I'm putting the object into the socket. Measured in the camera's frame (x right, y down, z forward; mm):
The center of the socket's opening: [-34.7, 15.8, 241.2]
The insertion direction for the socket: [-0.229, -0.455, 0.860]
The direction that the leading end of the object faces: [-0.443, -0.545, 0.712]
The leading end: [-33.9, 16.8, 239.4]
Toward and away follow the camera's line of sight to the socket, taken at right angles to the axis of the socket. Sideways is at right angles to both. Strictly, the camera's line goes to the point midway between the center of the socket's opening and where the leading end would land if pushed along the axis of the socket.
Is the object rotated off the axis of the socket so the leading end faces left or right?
left

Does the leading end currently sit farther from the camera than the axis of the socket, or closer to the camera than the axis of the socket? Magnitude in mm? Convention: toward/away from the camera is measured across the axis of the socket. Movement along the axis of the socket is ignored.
0.0 mm

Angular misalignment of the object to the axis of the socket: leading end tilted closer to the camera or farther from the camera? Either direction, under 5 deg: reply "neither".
closer
